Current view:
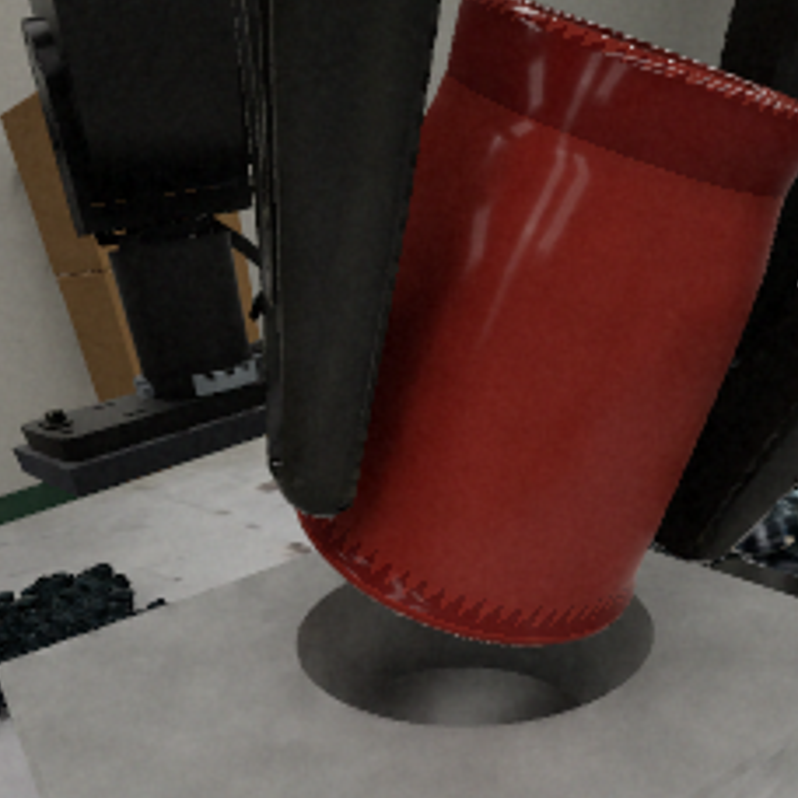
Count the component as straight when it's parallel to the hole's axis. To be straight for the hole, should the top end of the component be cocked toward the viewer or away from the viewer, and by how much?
Away from the viewer, 8°
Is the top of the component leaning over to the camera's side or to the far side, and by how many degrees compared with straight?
To the camera's side, 8 degrees.
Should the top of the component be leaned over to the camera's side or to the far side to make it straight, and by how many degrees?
To the far side, 8 degrees.
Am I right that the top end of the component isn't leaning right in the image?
No
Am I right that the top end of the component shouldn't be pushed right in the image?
Yes
